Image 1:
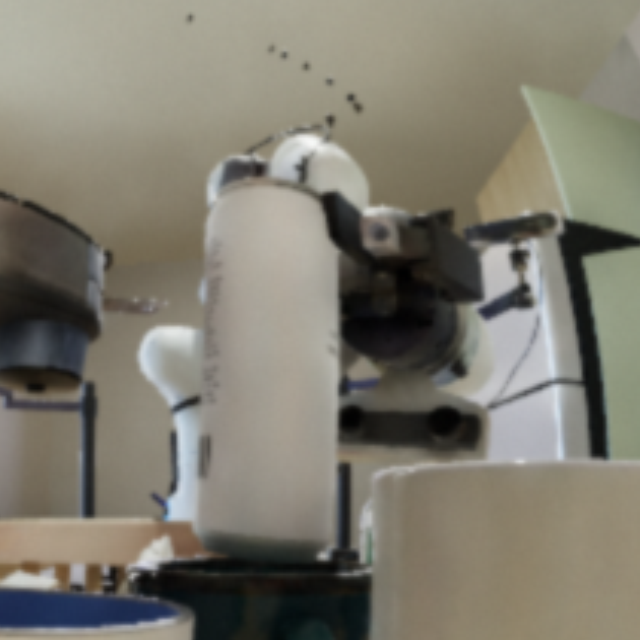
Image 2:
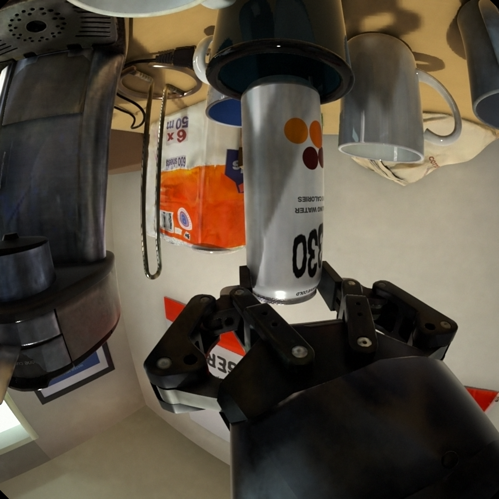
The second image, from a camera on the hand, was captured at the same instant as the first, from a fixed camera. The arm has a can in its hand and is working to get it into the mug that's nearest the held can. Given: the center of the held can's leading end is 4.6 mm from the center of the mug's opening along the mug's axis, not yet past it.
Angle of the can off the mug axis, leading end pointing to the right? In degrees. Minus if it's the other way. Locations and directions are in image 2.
-6
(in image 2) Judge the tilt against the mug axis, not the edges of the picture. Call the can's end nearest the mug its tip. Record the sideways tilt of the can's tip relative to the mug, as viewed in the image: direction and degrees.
Left, 6°
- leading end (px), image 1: (259, 554)
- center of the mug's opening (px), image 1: (257, 565)
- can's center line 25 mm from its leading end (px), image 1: (265, 491)
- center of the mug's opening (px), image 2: (278, 83)
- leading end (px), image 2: (279, 88)
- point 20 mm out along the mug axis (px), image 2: (277, 107)
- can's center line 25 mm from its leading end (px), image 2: (282, 120)
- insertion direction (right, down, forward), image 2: [0.05, -0.97, -0.24]
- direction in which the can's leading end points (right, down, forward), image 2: [-0.05, -0.97, -0.23]
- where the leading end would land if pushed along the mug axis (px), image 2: (279, 83)
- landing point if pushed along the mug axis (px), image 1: (259, 565)
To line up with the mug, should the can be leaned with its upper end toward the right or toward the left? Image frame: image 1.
Its upper end should be leaned toward the left.
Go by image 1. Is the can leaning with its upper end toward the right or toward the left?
Its upper end is leaning toward the right.
